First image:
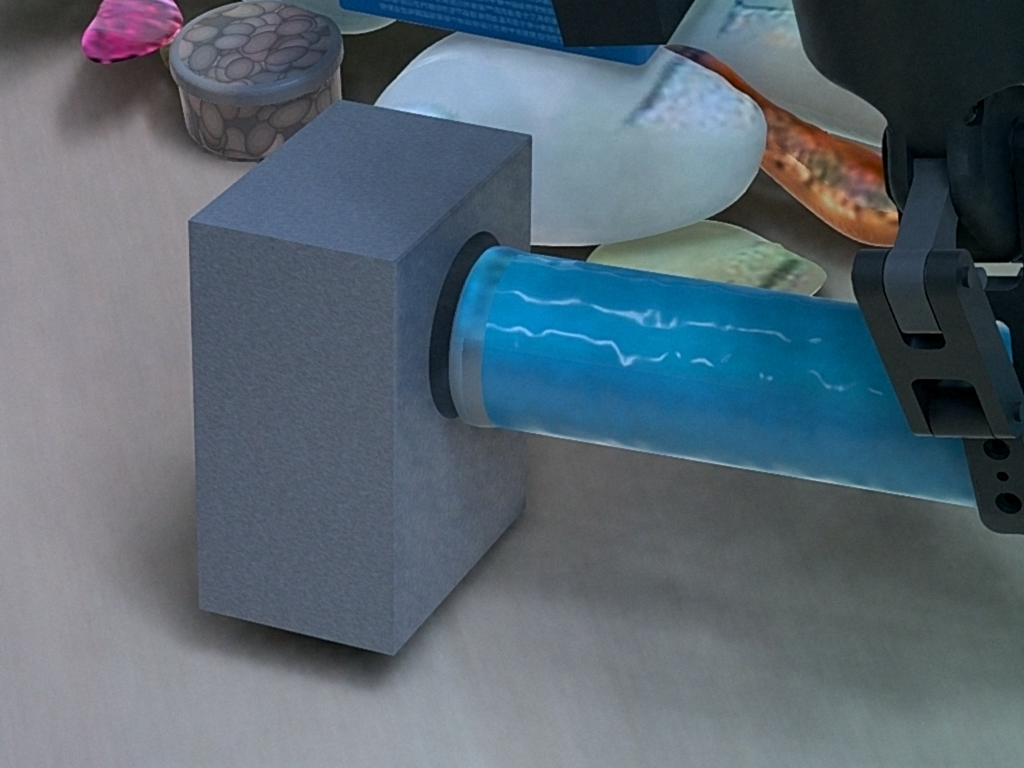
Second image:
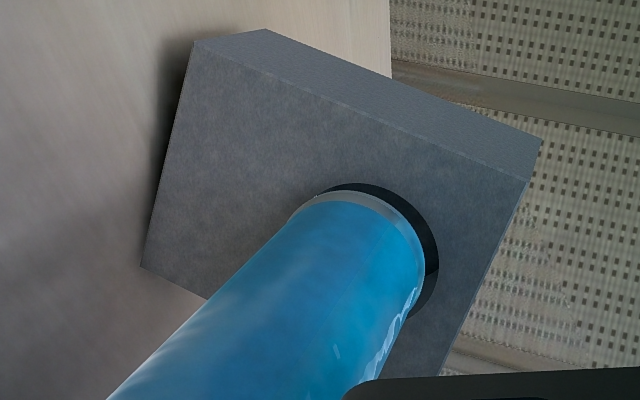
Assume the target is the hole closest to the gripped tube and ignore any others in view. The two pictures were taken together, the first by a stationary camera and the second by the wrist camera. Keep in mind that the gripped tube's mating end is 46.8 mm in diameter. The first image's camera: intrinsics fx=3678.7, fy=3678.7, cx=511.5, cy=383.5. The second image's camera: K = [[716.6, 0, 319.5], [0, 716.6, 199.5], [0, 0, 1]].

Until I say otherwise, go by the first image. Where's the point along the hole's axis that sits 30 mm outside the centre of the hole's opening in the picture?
(576, 347)
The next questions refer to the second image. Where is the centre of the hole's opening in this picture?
(362, 257)
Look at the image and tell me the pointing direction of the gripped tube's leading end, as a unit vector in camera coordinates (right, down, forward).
[0.33, -0.34, 0.88]
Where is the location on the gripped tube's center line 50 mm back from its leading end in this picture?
(296, 338)
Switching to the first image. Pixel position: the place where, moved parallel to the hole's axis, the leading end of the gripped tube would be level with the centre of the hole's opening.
(468, 332)
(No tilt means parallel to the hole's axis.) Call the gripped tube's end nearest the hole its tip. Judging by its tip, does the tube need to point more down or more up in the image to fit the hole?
up
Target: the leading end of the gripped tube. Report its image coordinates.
(478, 334)
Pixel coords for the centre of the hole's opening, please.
(468, 325)
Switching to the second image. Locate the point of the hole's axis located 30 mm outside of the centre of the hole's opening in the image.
(331, 295)
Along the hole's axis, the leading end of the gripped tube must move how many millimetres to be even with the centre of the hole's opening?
2.9 mm
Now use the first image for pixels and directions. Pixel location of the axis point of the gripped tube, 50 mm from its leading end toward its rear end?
(663, 363)
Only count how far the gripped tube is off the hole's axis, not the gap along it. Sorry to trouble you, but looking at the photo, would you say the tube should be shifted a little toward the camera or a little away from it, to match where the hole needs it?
toward
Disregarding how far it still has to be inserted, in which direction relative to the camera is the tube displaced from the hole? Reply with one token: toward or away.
away
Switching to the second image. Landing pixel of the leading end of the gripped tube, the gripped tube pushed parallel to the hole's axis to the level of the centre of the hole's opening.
(356, 254)
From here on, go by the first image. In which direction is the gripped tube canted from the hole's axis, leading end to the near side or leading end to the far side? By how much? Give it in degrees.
near side, 2°
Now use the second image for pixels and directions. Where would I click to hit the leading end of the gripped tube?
(353, 258)
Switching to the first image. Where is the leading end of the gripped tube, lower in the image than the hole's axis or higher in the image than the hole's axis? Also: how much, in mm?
lower, 1.8 mm
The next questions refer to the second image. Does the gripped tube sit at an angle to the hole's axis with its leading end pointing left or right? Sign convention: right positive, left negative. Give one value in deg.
0
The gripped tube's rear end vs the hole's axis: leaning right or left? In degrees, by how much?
0°
